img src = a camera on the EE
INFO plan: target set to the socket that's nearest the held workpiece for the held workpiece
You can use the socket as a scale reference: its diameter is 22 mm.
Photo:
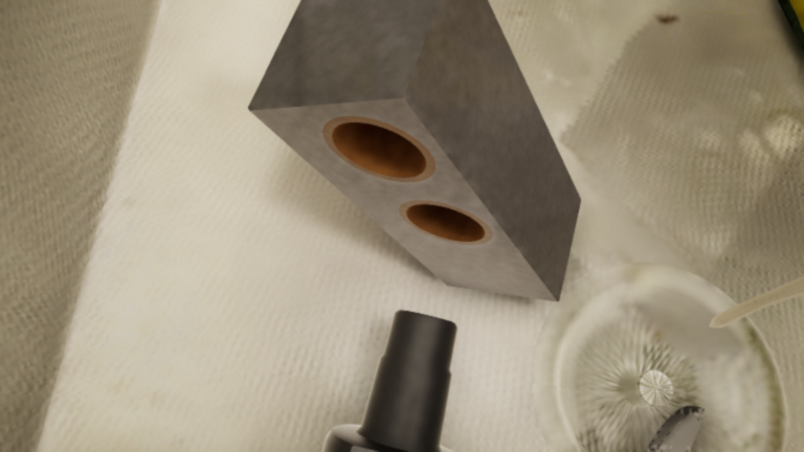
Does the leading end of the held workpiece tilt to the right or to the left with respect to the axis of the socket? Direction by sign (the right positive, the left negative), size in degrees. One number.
-5
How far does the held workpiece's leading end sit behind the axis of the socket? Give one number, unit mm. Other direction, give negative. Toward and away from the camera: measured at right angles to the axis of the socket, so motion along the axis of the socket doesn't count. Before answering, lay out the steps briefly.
Leading end at (426, 316), socket at (445, 223)
Gap along the axis ≈ 24.1 mm
Pushed straight in, it lands at (451, 236)
Its miss has a component of 10.3 px away from the viewer
Scale that way ≈ 1.29 px/mm
Offset = 10.3 / 1.29 = 8.0 mm
Final answer: +8.0
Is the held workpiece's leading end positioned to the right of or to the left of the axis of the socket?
Right
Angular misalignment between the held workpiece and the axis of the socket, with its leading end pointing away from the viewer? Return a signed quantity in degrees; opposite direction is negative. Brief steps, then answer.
If it were straight, the held workpiece would be seen about 78° from end-on
It's seen about 86° from end-on
Its tail end leans 86 - 78 = 8° away from the viewer, so its leading end points toward the viewer
Final answer: -8
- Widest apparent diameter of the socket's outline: 82 px
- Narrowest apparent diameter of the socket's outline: 30 px
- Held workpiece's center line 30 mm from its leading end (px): (401, 431)
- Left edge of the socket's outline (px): (406, 212)
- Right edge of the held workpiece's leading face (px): (458, 324)
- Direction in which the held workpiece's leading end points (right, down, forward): [0.23, -0.95, 0.21]
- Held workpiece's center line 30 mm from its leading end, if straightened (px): (392, 430)
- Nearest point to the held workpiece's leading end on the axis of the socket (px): (419, 307)
